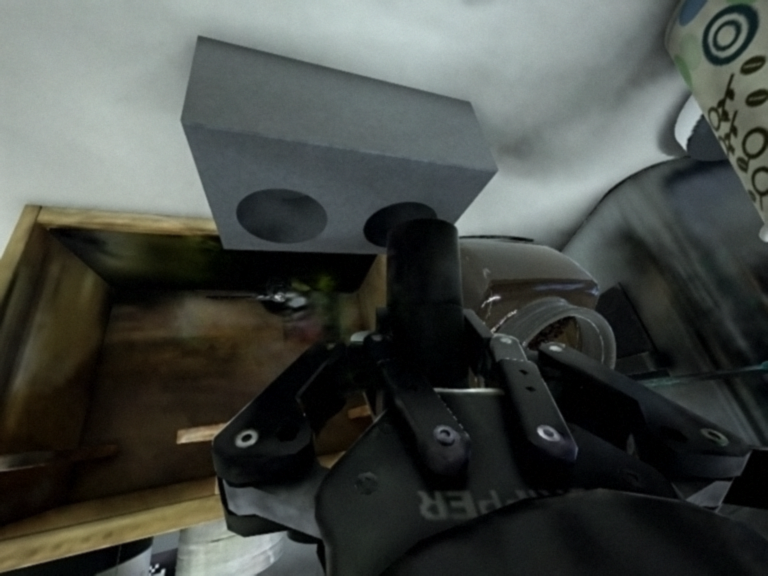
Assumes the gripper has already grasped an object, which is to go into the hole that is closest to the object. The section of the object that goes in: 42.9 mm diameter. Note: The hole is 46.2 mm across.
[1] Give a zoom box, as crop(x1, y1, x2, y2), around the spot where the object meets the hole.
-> crop(290, 160, 540, 410)
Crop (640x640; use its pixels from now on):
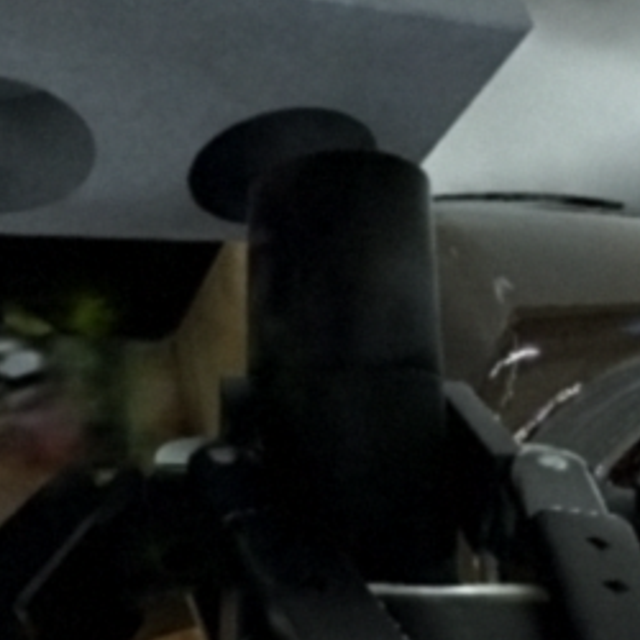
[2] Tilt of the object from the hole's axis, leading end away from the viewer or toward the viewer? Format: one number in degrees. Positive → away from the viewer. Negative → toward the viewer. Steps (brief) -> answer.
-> If it were straight, the object would be seen about 58° from end-on
It's seen about 65° from end-on
Its rear end leans 65 - 58 = 7° away from the viewer, so its leading end points toward the viewer
Answer: -7
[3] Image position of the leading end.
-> (337, 192)
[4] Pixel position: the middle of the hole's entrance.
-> (282, 173)
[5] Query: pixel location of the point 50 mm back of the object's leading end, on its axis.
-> (343, 401)
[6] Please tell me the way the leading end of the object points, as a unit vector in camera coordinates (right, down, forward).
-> [0.01, -0.97, 0.26]
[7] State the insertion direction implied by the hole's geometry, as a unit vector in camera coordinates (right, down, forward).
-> [-0.15, -0.91, 0.40]
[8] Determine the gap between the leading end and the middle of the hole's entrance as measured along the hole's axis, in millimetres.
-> 8.0 mm
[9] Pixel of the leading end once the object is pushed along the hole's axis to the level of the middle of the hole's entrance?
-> (331, 164)
